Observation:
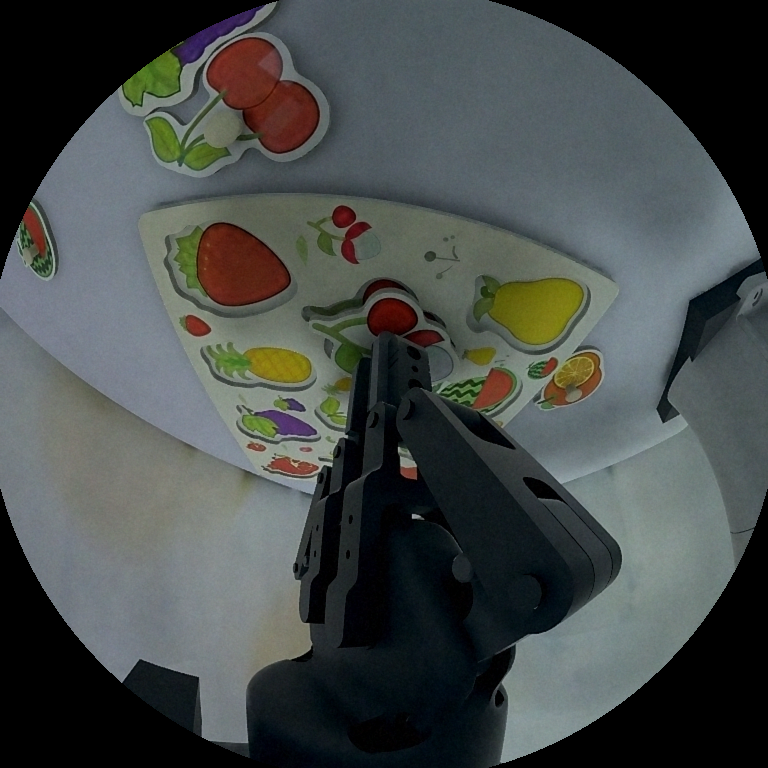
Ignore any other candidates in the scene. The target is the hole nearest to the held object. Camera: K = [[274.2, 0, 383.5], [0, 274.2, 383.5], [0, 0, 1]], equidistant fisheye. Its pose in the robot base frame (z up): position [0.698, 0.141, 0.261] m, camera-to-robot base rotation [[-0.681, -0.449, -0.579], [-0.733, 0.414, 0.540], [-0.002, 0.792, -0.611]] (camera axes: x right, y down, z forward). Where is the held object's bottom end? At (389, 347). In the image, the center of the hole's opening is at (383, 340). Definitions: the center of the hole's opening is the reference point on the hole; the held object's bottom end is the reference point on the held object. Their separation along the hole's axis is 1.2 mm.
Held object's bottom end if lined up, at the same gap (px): (383, 342)

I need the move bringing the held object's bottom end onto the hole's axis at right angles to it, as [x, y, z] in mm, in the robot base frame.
[4.1, -0.5, 0.0]
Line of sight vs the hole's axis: 43 degrees

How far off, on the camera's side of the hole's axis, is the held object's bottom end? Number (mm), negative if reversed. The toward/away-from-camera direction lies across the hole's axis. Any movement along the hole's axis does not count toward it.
-3

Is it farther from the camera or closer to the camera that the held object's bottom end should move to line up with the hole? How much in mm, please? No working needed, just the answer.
Closer, 3 mm
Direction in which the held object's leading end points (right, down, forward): [-0.01, -0.80, 0.60]

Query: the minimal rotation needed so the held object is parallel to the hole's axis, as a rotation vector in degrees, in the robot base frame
[0, 1, 0]
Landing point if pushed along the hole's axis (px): (389, 345)

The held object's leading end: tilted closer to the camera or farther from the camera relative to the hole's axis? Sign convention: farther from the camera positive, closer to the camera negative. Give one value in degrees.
-1
